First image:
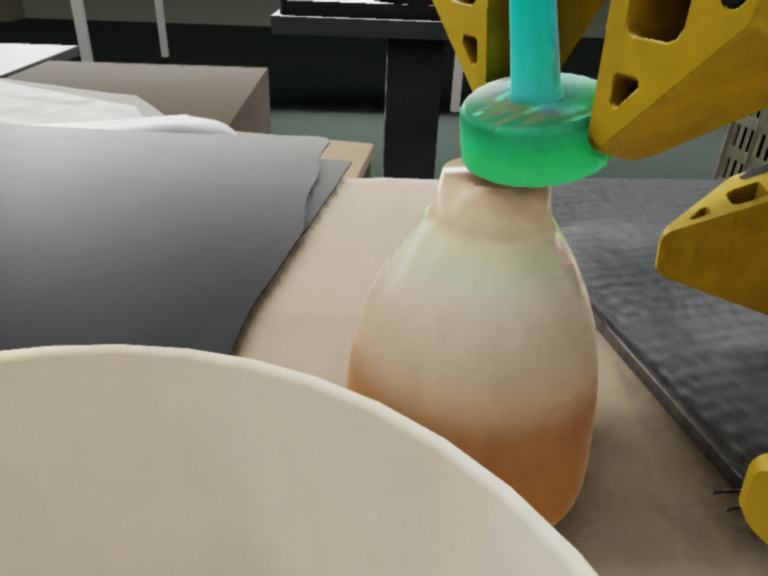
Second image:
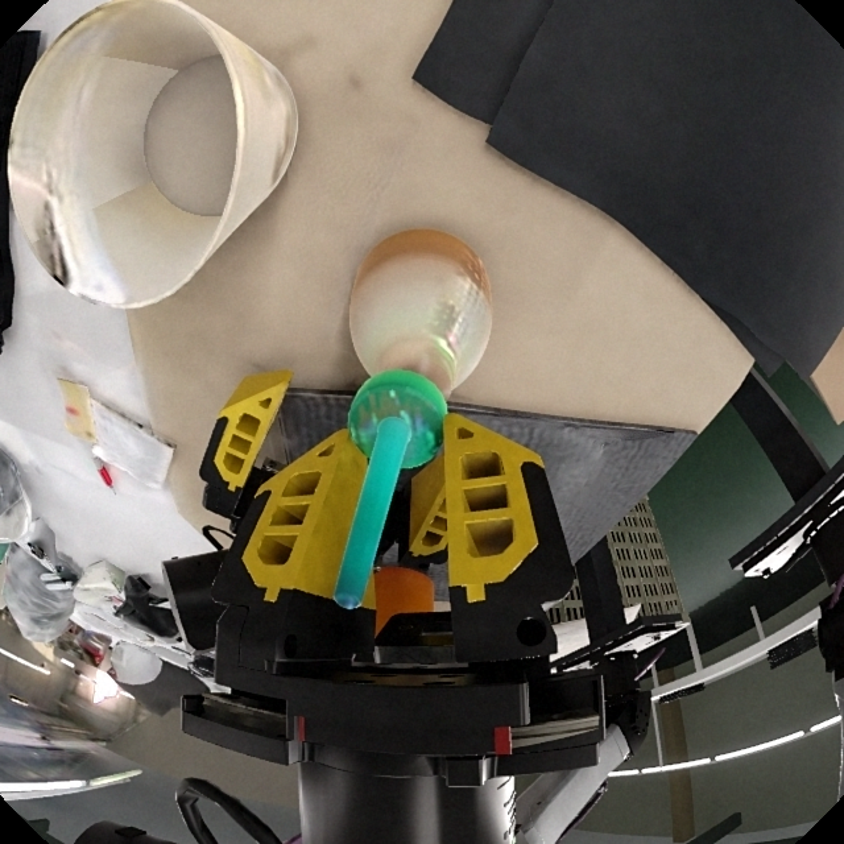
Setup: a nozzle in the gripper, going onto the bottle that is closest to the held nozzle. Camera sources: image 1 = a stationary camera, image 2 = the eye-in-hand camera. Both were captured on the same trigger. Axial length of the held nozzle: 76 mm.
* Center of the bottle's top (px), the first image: (495, 172)
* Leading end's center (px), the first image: (535, 153)
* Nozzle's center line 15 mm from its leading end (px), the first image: (536, 85)
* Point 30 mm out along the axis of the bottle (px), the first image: (514, 28)
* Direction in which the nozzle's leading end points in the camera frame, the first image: [0.14, 0.79, 0.60]
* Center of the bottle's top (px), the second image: (416, 387)
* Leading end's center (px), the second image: (400, 412)
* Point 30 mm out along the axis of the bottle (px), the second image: (412, 452)
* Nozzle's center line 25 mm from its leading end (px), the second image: (387, 454)
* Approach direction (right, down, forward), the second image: [0.02, -0.68, 0.74]
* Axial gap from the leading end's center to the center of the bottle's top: 5.5 mm
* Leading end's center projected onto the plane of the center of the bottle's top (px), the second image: (401, 401)
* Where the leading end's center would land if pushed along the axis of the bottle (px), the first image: (531, 177)

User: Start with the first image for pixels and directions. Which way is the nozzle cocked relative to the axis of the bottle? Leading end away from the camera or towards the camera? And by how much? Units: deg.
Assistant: 10.6° away

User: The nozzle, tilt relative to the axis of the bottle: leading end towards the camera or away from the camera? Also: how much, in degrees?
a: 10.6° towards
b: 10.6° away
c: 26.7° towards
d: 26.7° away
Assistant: b

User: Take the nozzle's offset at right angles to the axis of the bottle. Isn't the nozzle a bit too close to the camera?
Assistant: Yes

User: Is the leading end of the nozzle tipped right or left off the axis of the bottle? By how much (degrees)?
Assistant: 7.8° right

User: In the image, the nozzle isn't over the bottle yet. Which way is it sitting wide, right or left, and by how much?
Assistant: Right, 7.9 mm

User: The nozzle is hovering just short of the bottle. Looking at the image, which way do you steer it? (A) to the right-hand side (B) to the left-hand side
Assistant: B

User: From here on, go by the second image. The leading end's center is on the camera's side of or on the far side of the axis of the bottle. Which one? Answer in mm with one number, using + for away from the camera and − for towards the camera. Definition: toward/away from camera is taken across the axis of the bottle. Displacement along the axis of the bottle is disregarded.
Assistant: 6.6

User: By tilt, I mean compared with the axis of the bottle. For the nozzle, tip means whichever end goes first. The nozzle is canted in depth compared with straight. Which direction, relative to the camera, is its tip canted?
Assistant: Away from the camera

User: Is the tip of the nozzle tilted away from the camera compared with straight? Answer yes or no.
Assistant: yes
